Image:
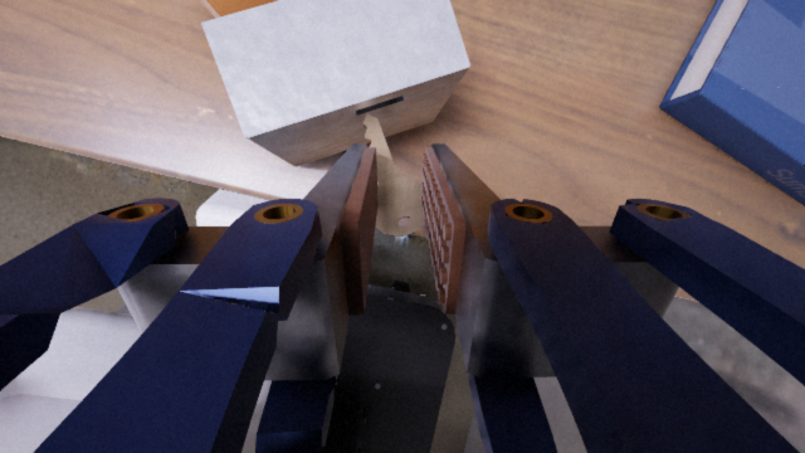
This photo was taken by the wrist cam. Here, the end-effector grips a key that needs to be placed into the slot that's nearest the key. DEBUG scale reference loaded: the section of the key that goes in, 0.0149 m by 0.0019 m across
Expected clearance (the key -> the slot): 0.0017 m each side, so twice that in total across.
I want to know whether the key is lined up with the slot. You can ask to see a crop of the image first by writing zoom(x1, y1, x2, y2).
zoom(230, 80, 440, 290)
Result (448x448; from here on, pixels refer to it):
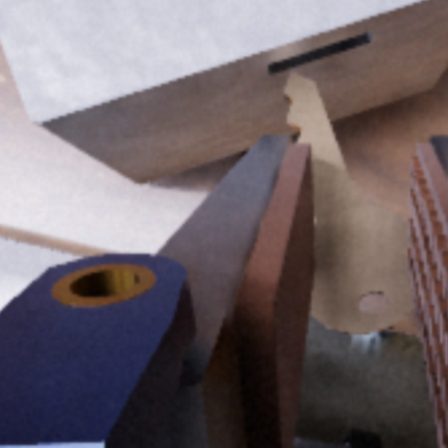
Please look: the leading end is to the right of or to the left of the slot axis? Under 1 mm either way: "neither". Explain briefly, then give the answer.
Leading end at (292, 73), slot at (320, 53)
Gap along the axis ≈ 1.5 mm
Pushed straight in, it lands at (289, 64)
Its miss has a component of 33.0 px to the left
Scale that way ≈ 5.98 px/mm
Offset = 33.0 / 5.98 = 5.5 mm
=> left
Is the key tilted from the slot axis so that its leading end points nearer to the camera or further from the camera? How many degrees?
further, 10°
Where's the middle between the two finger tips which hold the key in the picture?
(360, 212)
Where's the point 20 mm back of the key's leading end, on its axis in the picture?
(330, 184)
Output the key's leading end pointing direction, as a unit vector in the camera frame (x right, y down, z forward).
[-0.32, -0.94, 0.09]
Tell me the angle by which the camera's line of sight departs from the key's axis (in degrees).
64°
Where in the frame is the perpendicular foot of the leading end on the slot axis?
(323, 62)
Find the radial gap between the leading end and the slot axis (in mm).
5.5 mm
